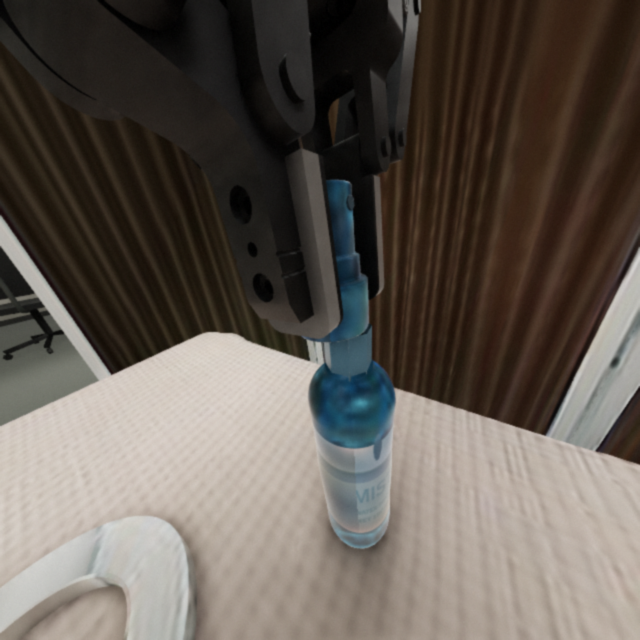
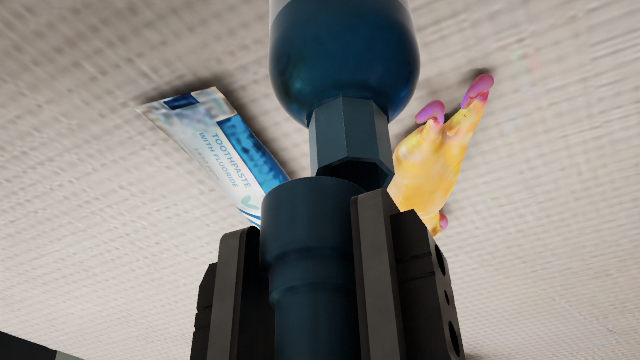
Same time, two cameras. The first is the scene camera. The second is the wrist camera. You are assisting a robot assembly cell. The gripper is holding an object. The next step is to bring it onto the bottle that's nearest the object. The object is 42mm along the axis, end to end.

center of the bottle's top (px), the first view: (346, 325)
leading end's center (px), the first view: (332, 326)
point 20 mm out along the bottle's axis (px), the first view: (343, 274)
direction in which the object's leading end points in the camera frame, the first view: [0.09, 0.92, 0.39]
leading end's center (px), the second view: (316, 203)
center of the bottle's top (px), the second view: (352, 180)
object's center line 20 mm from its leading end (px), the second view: (321, 285)
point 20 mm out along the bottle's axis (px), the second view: (359, 260)
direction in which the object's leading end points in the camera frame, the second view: [-0.06, -0.83, 0.56]
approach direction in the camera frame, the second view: [-0.04, -0.83, 0.55]
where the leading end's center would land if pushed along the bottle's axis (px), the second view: (315, 189)
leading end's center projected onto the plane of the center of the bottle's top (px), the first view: (333, 336)

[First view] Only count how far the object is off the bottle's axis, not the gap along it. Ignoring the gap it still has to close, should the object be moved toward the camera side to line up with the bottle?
No

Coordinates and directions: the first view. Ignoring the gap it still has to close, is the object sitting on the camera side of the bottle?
Yes

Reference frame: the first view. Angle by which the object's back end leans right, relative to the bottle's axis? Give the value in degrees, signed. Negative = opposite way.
1

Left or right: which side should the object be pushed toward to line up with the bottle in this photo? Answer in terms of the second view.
right

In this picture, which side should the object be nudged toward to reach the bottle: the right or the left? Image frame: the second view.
It should be nudged toward the right.
